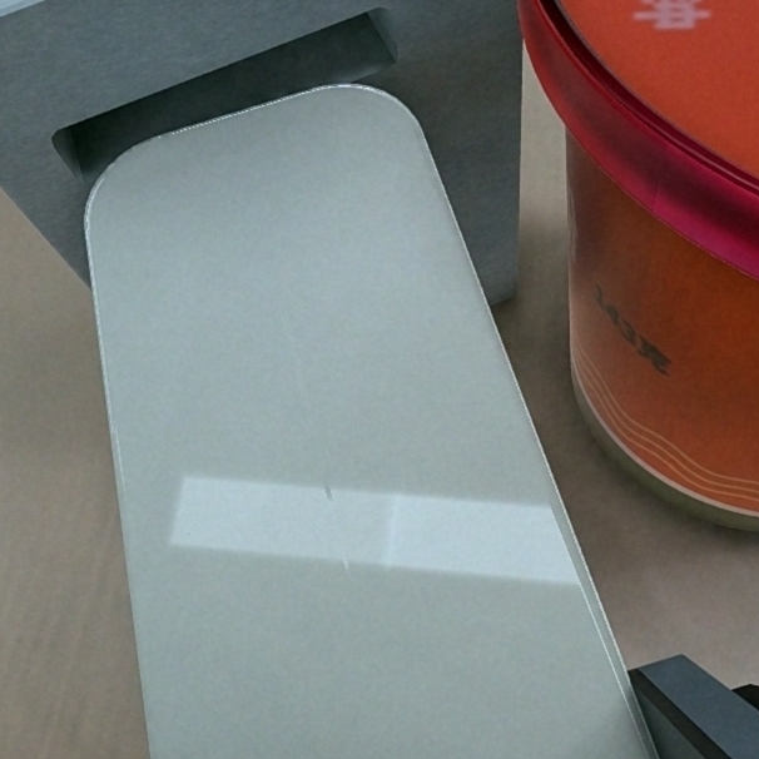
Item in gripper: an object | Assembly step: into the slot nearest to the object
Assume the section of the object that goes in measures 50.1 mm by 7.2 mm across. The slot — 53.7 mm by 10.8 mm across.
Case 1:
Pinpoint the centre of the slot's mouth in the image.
(231, 97)
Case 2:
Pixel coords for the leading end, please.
(241, 124)
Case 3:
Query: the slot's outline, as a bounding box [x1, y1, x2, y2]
[44, 2, 399, 186]
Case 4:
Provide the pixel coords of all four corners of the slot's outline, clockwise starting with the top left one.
(44, 134), (390, 2), (399, 63), (82, 186)
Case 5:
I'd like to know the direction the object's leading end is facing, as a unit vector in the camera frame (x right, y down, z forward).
[-0.27, -0.88, 0.40]
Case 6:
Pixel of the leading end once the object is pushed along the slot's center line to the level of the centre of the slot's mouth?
(233, 106)
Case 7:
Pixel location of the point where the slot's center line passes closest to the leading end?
(239, 115)
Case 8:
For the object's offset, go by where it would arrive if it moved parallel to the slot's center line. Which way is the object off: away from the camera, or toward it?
away
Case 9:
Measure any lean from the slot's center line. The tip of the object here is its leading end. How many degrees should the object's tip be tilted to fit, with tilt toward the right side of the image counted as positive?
-6°
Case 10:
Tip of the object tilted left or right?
Right
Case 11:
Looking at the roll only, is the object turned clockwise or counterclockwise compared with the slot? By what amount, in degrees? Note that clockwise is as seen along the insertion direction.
Counterclockwise, 1°
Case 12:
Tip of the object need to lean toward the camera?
No
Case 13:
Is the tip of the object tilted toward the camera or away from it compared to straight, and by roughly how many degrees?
Toward the camera, 3°
